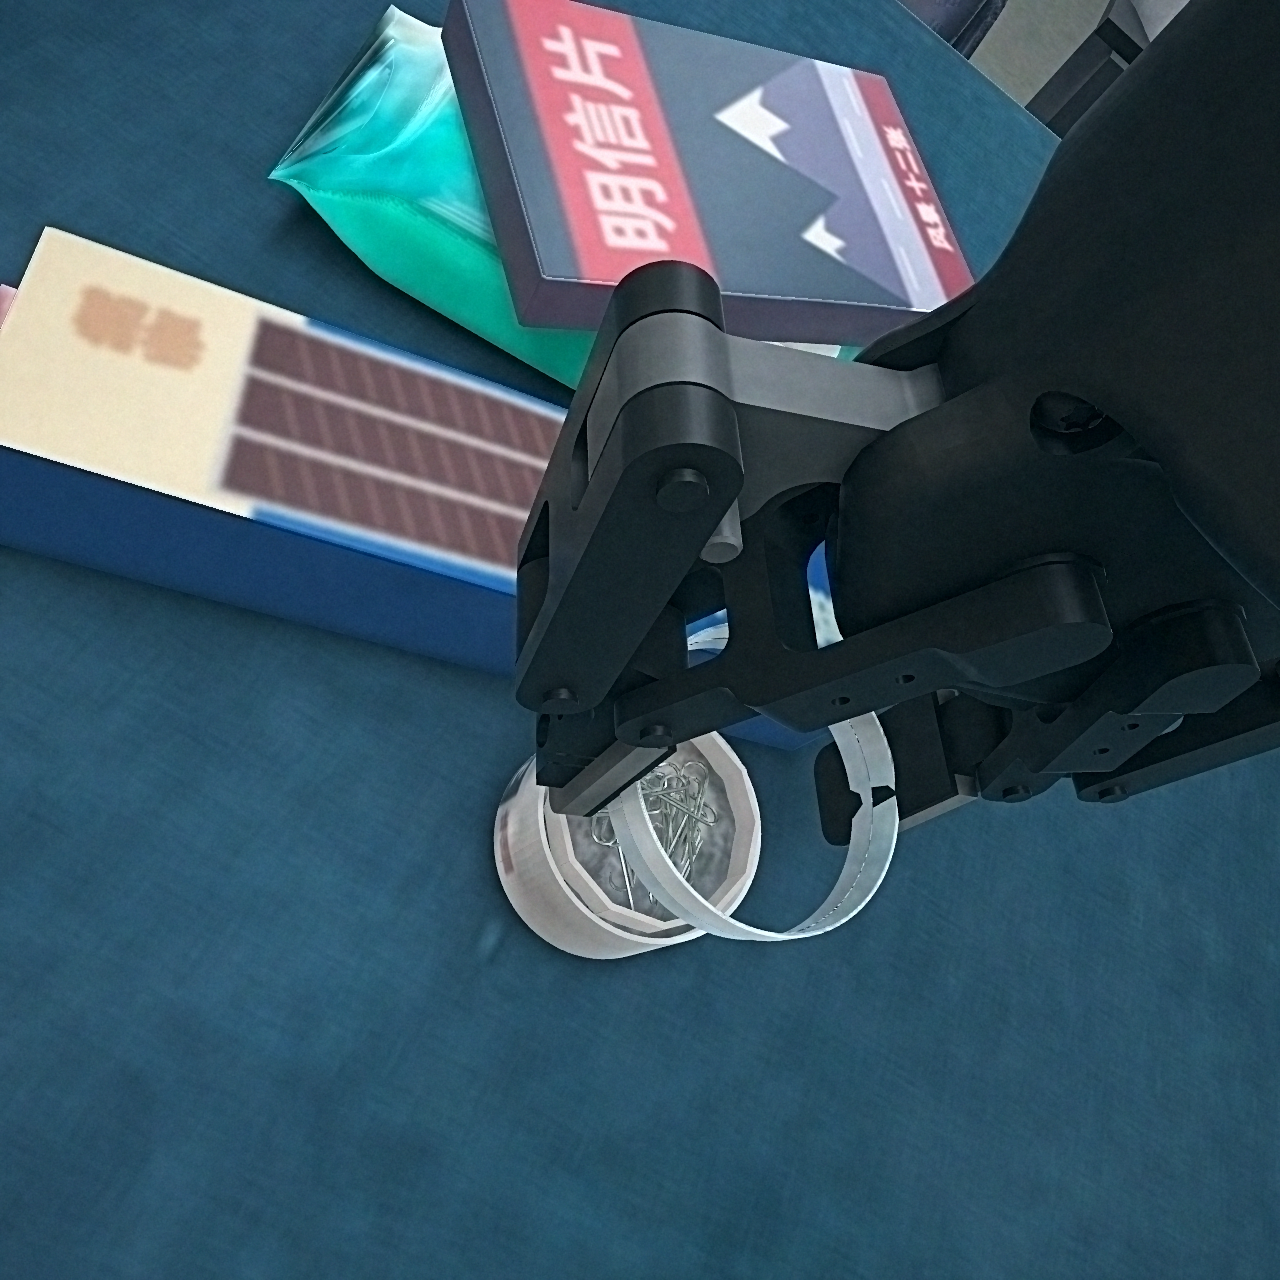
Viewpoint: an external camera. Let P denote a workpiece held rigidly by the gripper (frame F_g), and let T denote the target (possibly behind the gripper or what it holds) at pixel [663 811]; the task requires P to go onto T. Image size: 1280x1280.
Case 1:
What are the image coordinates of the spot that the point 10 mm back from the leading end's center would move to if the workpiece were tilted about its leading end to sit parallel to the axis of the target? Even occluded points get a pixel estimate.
[762, 774]
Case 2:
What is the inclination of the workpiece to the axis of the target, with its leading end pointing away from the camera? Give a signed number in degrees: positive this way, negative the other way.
-2
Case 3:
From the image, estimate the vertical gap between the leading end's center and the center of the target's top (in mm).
34.1
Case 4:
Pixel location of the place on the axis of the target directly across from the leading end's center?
[739, 773]
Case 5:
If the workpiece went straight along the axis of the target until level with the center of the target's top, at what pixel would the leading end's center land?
[659, 823]
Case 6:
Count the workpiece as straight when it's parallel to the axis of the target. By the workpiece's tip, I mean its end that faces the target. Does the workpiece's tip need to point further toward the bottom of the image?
Yes
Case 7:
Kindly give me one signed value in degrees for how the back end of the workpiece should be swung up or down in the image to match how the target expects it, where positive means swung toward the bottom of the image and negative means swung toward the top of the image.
-3°
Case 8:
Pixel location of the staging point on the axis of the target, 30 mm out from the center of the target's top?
[728, 778]
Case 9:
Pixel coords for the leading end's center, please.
[735, 786]
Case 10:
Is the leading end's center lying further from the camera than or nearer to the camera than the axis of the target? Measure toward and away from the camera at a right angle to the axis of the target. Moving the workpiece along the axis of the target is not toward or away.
Nearer
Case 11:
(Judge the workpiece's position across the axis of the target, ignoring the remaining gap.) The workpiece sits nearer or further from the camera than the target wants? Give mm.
Nearer, 2.1 mm.
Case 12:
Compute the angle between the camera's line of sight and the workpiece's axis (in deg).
36
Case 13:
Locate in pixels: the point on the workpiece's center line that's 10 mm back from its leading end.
[765, 775]
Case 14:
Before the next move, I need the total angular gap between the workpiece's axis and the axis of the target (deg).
4
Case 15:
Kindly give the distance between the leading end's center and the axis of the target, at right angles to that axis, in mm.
2.9
